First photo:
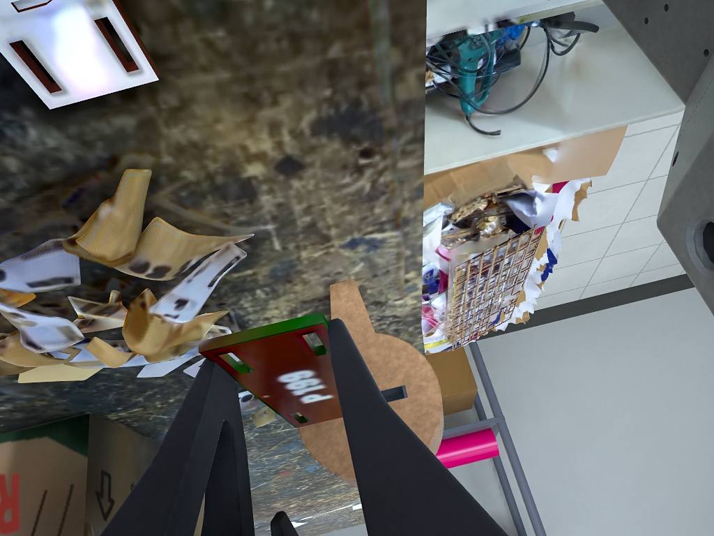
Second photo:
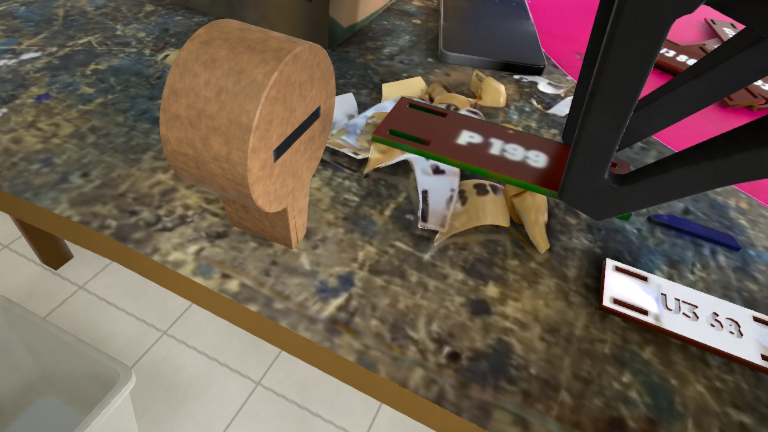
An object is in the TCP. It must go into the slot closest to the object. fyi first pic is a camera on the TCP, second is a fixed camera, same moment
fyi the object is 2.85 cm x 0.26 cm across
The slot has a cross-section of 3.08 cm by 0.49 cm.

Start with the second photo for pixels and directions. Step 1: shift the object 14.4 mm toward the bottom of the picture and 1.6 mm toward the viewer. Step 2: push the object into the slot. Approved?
Yes. It's already straight, so go ahead.
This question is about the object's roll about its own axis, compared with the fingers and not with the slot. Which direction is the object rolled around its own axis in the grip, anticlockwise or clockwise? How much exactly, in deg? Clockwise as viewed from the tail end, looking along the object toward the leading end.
Clockwise, 2.5°
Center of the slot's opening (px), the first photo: (366, 401)
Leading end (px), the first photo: (334, 415)
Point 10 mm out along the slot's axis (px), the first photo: (363, 394)
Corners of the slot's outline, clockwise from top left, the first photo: (329, 404), (401, 386), (404, 397), (331, 415)
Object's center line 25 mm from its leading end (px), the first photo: (317, 397)
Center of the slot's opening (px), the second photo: (298, 132)
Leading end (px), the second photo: (387, 117)
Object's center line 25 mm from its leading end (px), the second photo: (457, 138)
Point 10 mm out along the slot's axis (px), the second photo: (323, 140)
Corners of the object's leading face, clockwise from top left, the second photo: (401, 96), (400, 102), (371, 140), (371, 133)
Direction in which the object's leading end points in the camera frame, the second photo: [-0.93, -0.32, 0.20]
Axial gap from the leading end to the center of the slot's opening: 29.0 mm
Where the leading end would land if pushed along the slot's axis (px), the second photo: (311, 93)
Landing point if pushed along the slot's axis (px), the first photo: (349, 432)
